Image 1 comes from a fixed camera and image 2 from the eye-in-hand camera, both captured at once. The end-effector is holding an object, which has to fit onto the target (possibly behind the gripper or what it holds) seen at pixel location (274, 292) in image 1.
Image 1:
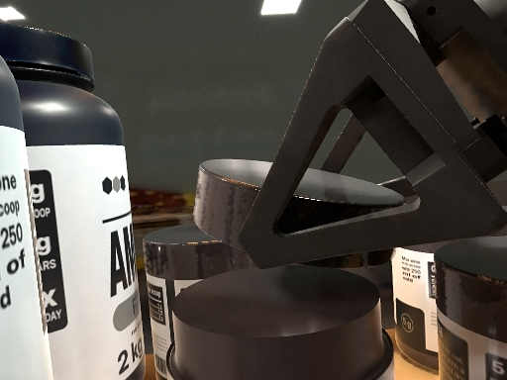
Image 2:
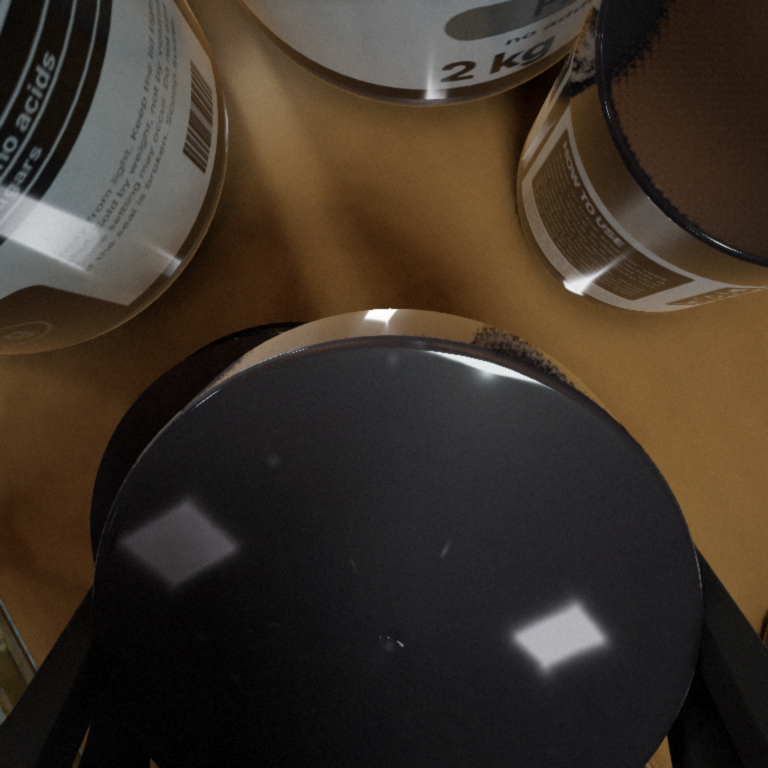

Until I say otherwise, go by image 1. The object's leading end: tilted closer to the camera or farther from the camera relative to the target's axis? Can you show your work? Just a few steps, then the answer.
If it were straight, the object would be seen about 80° from end-on
It's seen about 75° from end-on
Its rear end leans 80 - 75 = 5° closer to the camera, so its leading end points farther from the camera
Answer: farther
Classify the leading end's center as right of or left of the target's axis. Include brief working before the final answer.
Leading end at (292, 228), target at (274, 292)
Gap along the axis ≈ 21.8 mm
Pushed straight on, it lands at (295, 274)
Its miss has a component of 22.0 px right
Scale that way ≈ 2.28 px/mm
Offset = 22.0 / 2.28 = 9.6 mm
Answer: right
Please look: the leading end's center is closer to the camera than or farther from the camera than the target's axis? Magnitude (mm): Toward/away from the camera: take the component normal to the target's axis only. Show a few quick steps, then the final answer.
Image 1: leading end at (292, 228), target at (274, 292)
Image 2: leading end at (395, 557), target at (280, 526)
Let g be the gap along the axis, d the offset away from image 1's camera, and s the offset to the right in image 1
s ≈ 9.6 mm
In image 1 it looks 28.0 mm out along the axis: 0.95 g + 0.32 d - 0.01 s = 28.0
In image 2 it looks -8.9 mm out along the axis: 0.27 g - 0.83 d + 0.48 s = -8.9
Solving: g = 21.7 mm, d = 23.3 mm
Answer: farther, 23.3 mm
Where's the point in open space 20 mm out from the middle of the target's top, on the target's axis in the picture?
(271, 244)
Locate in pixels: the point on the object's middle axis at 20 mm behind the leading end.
(299, 187)
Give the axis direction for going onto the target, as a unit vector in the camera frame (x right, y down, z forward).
[0.07, 0.99, 0.08]
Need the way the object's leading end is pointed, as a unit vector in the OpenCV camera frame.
[-0.16, 0.97, 0.19]
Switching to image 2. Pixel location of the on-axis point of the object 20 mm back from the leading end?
(393, 621)
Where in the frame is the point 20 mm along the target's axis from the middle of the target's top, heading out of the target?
(261, 550)
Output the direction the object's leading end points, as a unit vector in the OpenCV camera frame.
[0.03, -0.26, 0.96]
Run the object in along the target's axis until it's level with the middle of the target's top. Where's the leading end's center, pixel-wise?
(397, 531)
